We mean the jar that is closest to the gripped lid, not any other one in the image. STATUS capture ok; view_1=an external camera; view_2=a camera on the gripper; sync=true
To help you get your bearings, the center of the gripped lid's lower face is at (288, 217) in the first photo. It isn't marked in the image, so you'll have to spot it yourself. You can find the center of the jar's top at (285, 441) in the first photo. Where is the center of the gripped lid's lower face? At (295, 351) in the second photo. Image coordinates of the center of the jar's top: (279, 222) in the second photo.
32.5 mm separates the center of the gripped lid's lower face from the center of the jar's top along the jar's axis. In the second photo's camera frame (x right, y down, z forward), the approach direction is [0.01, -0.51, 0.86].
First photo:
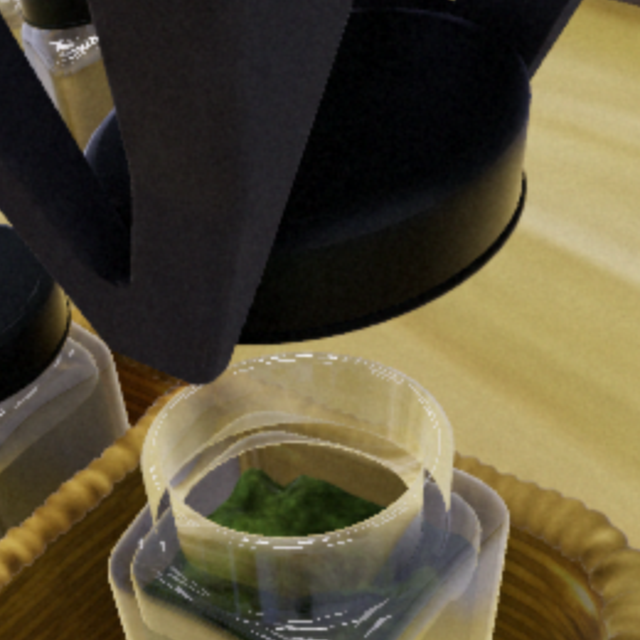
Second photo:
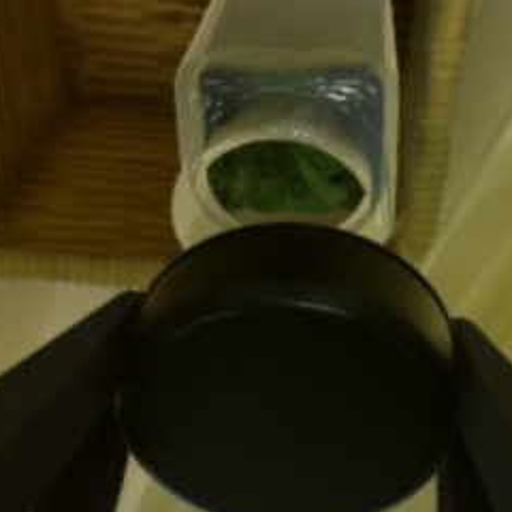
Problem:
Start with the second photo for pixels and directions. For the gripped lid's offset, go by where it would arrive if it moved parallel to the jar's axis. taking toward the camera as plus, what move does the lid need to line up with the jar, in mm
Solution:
-1.8 mm

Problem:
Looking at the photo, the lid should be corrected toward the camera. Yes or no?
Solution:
No

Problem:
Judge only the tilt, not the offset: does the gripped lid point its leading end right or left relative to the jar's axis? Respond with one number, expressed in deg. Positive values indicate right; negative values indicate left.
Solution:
0
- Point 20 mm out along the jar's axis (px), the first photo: (275, 330)
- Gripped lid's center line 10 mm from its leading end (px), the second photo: (288, 407)
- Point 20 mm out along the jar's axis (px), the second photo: (266, 297)
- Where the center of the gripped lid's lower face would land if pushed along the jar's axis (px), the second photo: (310, 218)
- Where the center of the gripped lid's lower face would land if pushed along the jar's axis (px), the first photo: (302, 413)

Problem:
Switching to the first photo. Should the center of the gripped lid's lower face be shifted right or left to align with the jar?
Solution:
Left

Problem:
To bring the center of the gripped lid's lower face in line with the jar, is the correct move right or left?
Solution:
Left
